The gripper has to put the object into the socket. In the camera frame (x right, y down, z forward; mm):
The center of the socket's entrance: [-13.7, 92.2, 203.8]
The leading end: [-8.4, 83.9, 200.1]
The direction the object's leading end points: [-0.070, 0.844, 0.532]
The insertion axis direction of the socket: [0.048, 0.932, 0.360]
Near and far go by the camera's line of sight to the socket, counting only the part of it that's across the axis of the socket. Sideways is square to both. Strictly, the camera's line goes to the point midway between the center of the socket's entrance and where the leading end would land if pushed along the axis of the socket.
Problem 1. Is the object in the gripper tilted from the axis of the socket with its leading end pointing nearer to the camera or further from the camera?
Further
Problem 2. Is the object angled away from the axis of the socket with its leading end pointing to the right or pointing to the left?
Left
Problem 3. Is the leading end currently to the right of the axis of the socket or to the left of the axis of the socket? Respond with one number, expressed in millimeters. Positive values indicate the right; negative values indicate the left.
+5.6
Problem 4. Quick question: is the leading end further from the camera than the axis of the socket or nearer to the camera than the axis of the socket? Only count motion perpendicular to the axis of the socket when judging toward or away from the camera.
Nearer
